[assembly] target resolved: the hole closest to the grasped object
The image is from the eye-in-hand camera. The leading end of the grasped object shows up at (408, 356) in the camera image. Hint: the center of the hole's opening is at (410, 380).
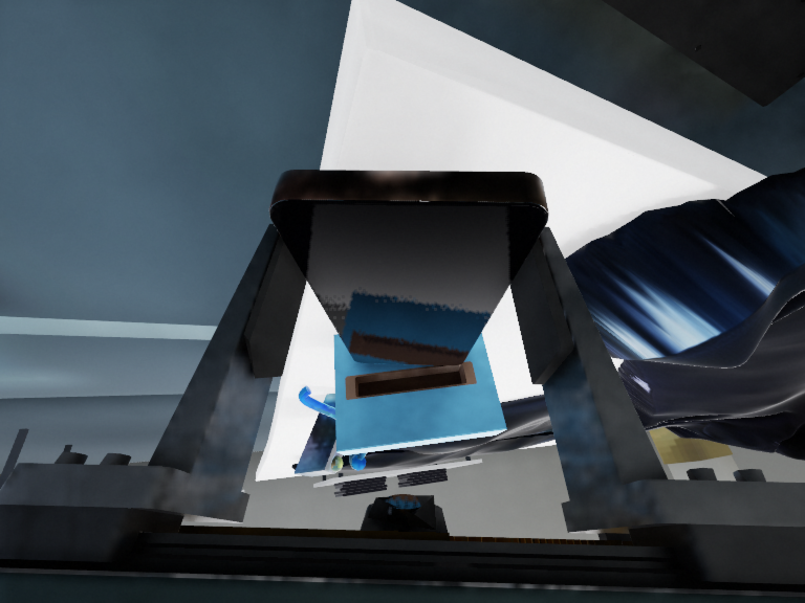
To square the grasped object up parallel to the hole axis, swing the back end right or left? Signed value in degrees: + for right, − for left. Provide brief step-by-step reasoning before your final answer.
Leading end at (408, 356)
50 mm back along its center line: (408, 332)
If it were straight, that would be at (409, 326)
The difference has a component of 0.5 px left
At about 1.81 px/mm, that's 0.5 / 1.81 = 0.3 mm
Its back end leans asin(0.3 / 50) = 0° that way
Answer: 0
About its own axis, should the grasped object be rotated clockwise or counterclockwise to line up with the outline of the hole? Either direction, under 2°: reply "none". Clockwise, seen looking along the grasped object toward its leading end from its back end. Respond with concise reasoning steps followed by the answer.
Across its leading end, its midline runs from (360, 355) to (457, 357)
Matched to the hole, that would run from (360, 362) to (456, 350)
So it's rolled about 9° clockwise
Answer: counterclockwise
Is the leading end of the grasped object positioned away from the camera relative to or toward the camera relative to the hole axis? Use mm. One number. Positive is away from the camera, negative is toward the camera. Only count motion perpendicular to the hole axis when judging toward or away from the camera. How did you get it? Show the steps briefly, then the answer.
Leading end at (408, 356), hole at (410, 380)
Gap along the axis ≈ 4.3 mm
Pushed straight in, it lands at (408, 358)
Its miss has a component of 21.4 px away from the camera
Scale that way ≈ 1.42 px/mm
Offset = 21.4 / 1.42 = 15.1 mm
Answer: 15.1
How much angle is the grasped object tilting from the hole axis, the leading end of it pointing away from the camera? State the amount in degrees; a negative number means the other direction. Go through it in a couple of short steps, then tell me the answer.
Leading end at (408, 356)
50 mm back along its center line: (408, 332)
If it were straight, that would be at (409, 326)
The difference has a component of 5.7 px toward the camera
At about 1.66 px/mm, that's 5.7 / 1.66 = 3.4 mm
Its back end leans asin(3.4 / 50) = 4° that way, so its leading end points away from the camera
Answer: 4
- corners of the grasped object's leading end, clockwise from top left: (360, 347), (456, 349), (457, 366), (359, 363)
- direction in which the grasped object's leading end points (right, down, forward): [0.02, 0.42, 0.91]
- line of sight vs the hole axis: 15°
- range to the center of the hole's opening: 23.0 cm
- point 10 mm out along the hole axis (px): (410, 375)
